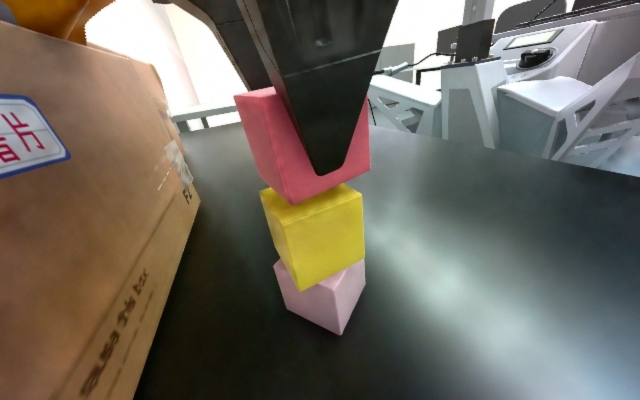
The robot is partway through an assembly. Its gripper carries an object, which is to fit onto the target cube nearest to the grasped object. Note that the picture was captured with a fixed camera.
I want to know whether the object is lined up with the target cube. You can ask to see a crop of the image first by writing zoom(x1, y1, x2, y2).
zoom(220, 100, 410, 290)
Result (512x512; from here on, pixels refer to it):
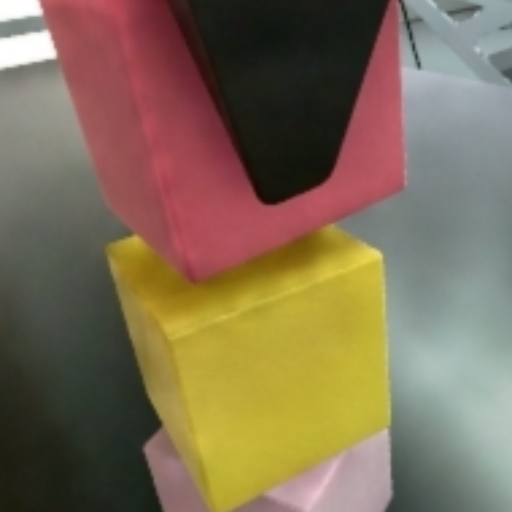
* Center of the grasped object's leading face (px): [246, 201]
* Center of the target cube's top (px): [231, 247]
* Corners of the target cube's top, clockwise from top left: [101, 244], [275, 188], [386, 251], [164, 337]
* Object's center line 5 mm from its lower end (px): [241, 172]
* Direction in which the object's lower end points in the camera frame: [0.15, 0.84, 0.53]
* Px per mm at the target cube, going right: 6.2
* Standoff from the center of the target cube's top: 6.3 mm
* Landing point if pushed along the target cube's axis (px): [252, 236]
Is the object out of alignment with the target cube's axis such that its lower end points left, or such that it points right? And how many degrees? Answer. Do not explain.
1° right
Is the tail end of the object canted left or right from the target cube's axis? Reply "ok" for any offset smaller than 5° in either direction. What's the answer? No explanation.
ok
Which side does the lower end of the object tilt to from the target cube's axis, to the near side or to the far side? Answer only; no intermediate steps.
Far side
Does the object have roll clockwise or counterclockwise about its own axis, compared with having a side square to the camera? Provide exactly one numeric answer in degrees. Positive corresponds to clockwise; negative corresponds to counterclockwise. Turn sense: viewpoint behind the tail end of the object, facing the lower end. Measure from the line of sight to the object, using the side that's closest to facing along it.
-25
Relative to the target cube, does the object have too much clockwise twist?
No.
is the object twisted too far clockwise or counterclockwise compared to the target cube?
counterclockwise
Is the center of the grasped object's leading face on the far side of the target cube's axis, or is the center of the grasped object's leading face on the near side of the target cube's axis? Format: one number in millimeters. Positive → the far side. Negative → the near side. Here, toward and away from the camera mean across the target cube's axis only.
2.6
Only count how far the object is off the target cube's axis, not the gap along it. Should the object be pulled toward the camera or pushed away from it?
pulled
